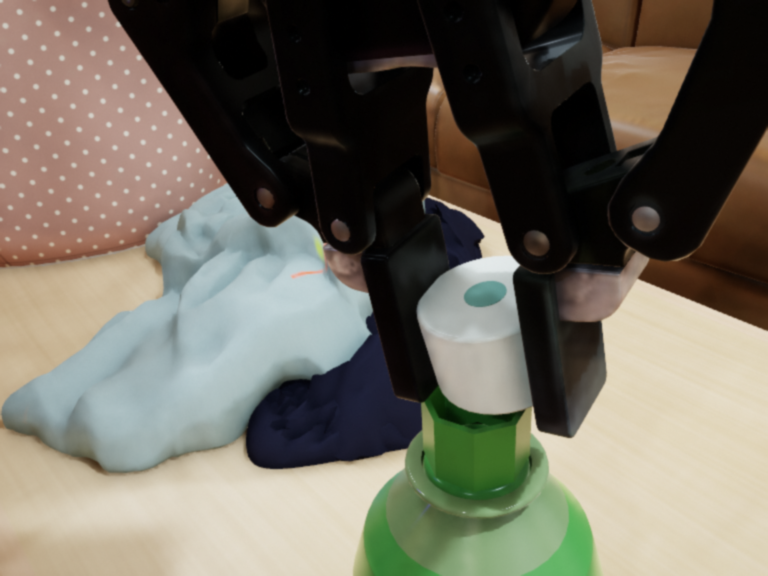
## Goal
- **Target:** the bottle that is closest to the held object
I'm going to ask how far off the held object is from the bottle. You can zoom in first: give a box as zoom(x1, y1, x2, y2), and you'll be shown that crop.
zoom(330, 190, 650, 510)
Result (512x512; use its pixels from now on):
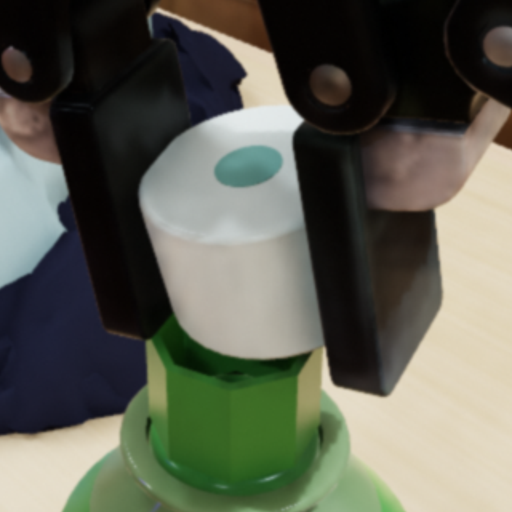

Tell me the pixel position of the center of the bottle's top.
[233, 330]

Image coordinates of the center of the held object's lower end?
[278, 285]

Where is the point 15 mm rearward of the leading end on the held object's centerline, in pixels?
[257, 200]

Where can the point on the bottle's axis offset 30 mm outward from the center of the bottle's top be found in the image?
[233, 145]

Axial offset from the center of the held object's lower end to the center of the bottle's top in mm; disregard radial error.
5.9 mm

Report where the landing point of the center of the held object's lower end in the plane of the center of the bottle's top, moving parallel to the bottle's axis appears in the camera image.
[277, 319]

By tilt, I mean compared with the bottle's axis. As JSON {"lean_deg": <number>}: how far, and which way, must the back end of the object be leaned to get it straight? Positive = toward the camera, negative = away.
{"lean_deg": -4}

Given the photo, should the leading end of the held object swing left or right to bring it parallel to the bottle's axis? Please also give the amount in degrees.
12 degrees left

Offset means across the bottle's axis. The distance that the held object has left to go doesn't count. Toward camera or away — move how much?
2.9 mm toward the camera.

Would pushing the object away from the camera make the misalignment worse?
Yes
